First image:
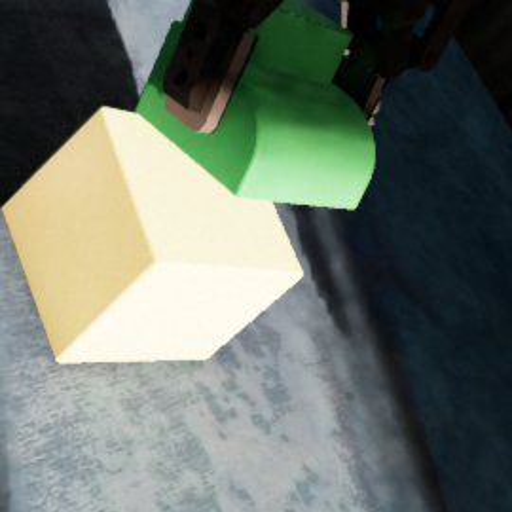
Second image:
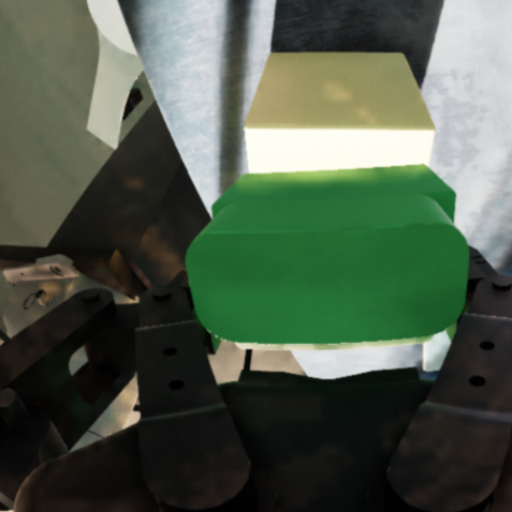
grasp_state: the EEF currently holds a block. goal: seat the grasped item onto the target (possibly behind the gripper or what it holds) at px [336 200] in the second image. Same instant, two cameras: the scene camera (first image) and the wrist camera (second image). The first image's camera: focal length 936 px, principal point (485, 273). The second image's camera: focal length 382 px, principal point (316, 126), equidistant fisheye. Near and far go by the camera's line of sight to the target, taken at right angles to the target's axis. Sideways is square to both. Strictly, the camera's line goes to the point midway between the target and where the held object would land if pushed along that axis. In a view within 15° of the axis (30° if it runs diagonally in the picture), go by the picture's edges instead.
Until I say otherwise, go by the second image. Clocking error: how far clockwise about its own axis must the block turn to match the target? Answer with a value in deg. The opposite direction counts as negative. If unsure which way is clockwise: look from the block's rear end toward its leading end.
+4
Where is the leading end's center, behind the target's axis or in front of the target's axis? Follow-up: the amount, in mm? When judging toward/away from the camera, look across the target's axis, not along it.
3 mm behind
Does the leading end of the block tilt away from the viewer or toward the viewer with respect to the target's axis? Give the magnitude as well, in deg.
25 degrees away
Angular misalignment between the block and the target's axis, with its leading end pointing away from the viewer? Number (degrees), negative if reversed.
+25
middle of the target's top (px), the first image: (206, 193)
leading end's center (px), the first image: (248, 163)
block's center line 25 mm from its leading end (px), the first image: (276, 103)
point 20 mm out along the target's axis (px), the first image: (238, 163)
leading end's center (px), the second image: (334, 251)
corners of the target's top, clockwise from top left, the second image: (237, 124), (437, 126), (410, 254), (258, 251)
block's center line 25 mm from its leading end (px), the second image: (333, 284)
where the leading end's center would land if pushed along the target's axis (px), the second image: (335, 205)
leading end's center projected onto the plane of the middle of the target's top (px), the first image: (209, 199)
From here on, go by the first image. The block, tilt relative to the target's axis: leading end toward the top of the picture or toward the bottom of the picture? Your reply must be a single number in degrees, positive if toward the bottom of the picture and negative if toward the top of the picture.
+20
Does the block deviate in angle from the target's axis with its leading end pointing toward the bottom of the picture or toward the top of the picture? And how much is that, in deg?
20 degrees down
